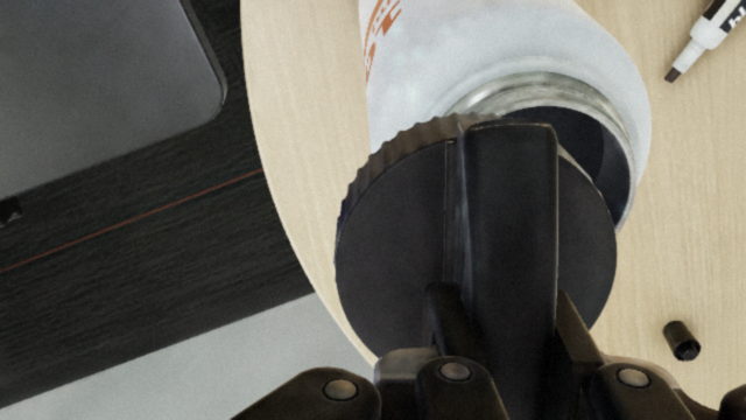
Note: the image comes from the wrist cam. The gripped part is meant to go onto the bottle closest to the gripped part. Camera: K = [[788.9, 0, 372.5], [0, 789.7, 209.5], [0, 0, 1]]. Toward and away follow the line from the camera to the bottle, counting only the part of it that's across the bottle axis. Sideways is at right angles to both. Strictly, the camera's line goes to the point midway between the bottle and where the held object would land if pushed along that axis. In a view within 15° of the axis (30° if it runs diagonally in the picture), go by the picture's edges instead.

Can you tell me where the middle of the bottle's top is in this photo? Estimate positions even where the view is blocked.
(535, 196)
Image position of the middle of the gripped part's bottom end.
(464, 234)
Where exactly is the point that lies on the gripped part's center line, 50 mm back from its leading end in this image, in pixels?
(496, 333)
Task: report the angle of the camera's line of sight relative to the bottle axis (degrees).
30 degrees
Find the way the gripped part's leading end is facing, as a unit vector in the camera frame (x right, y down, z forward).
[-0.02, -0.37, 0.93]
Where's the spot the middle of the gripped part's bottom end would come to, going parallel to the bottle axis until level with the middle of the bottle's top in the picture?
(456, 205)
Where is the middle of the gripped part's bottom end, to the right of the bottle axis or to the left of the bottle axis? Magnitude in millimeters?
Left, 21.6 mm
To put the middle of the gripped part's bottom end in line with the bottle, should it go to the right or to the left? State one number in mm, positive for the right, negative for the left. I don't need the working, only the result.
21.6
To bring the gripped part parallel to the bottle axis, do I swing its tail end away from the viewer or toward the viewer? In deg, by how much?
Away, 6 degrees
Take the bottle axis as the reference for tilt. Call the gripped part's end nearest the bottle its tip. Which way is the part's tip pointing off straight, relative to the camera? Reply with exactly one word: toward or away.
away
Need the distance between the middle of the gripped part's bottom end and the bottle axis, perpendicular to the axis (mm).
22.5 mm
